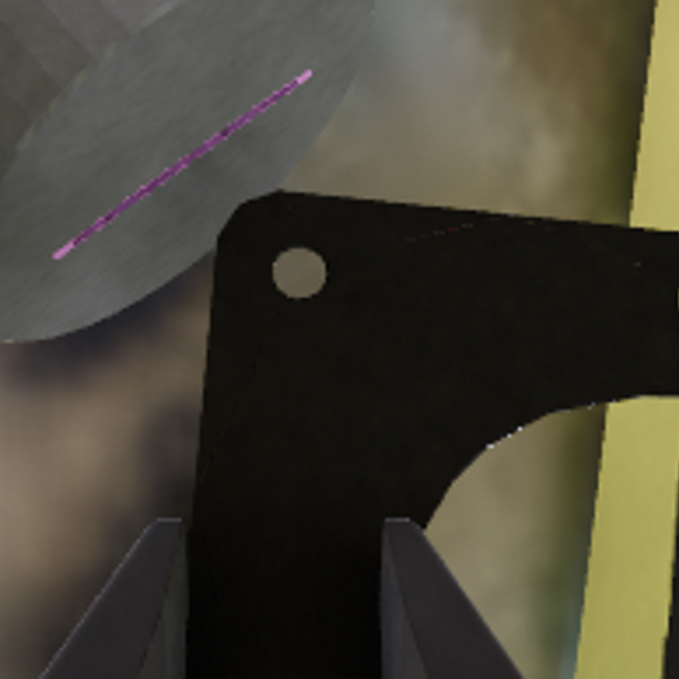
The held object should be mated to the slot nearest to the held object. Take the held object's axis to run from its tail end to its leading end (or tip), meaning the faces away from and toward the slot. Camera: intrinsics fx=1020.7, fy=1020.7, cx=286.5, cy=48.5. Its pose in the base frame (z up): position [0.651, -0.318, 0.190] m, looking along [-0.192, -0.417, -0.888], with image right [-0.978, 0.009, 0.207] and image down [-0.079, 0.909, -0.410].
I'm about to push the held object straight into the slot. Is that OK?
Yes. It's lined up and straight, so push it straight in.
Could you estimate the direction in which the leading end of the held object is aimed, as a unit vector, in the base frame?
[0.61, -0.76, -0.23]
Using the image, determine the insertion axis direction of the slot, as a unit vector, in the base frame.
[0.62, -0.75, -0.24]
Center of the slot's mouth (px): [191, 157]
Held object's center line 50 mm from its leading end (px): [542, 544]
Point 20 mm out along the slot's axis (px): [295, 269]
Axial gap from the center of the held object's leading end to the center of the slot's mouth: 9 mm
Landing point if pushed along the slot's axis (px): [192, 154]
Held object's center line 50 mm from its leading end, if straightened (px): [549, 536]
